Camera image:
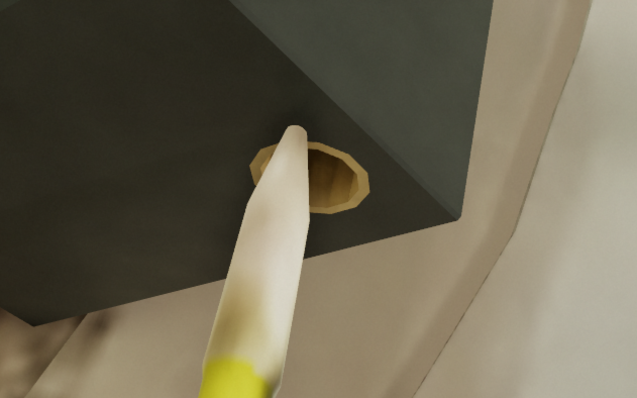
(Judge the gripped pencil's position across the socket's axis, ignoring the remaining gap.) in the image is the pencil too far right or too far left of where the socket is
too far left
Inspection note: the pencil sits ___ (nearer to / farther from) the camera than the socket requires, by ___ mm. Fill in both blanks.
Nearer to, 7.9 mm
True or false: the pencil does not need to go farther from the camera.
False
